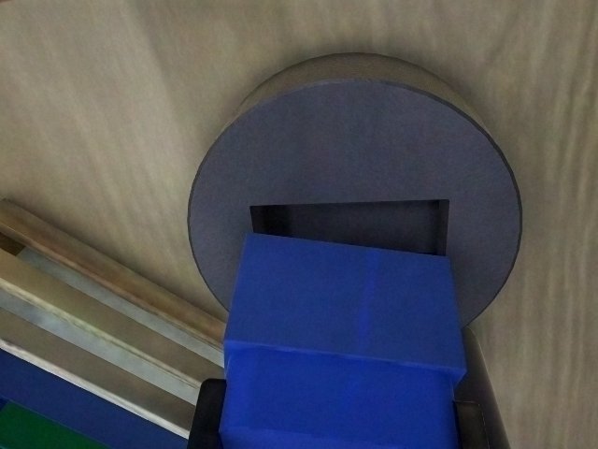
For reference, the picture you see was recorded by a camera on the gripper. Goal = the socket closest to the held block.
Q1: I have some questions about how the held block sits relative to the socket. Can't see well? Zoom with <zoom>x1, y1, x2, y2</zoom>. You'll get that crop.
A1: <zoom>170, 79, 540, 449</zoom>
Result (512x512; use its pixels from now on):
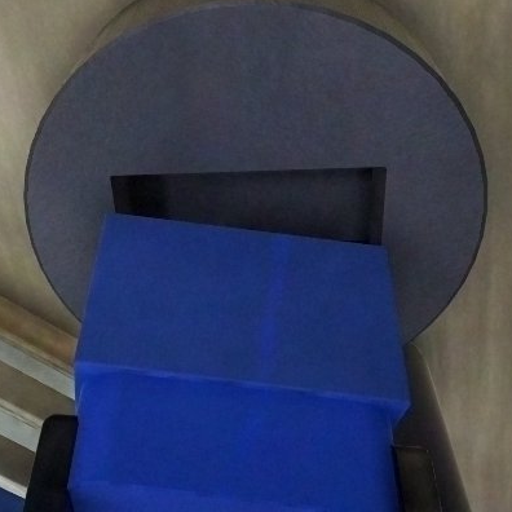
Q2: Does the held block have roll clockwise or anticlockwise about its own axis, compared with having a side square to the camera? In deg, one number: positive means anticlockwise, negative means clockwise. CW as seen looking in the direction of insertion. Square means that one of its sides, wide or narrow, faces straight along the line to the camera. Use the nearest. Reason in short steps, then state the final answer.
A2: Across its leading end, its midline runs from (104, 256) to (366, 288)
Square to the camera, that would run from (105, 266) to (370, 278)
So it's rolled about 7° clockwise
Final answer: -7
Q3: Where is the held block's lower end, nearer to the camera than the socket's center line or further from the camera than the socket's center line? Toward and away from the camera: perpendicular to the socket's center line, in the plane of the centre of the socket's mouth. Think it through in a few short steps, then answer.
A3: Leading end at (235, 272), socket at (247, 229)
Gap along the axis ≈ 9.7 mm
Pushed straight in, it lands at (236, 248)
Its miss has a component of 19.5 px further from the camera
Scale that way ≈ 3.36 px/mm
Offset = 19.5 / 3.36 = 5.8 mm
Final answer: further
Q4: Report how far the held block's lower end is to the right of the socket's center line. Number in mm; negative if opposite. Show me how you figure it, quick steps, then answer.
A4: Leading end at (235, 272), socket at (247, 229)
Gap along the axis ≈ 9.7 mm
Pushed straight in, it lands at (236, 248)
Its miss has a component of 10.2 px to the left
Scale that way ≈ 4.07 px/mm
Offset = 10.2 / 4.07 = 2.5 mm
Final answer: -2.5
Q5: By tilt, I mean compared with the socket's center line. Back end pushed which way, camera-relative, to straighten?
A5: Toward the camera.
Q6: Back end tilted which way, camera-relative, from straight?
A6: Away from the camera.
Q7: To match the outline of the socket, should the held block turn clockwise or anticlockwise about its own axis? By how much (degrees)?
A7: 11° anticlockwise
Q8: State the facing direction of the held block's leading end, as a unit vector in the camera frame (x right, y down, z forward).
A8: [0.08, -0.71, 0.70]
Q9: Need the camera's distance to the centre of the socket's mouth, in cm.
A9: 16.8 cm
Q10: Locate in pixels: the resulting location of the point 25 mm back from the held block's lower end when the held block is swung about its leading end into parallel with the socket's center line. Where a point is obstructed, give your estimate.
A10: (233, 345)
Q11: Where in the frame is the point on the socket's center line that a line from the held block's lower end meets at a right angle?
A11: (247, 252)
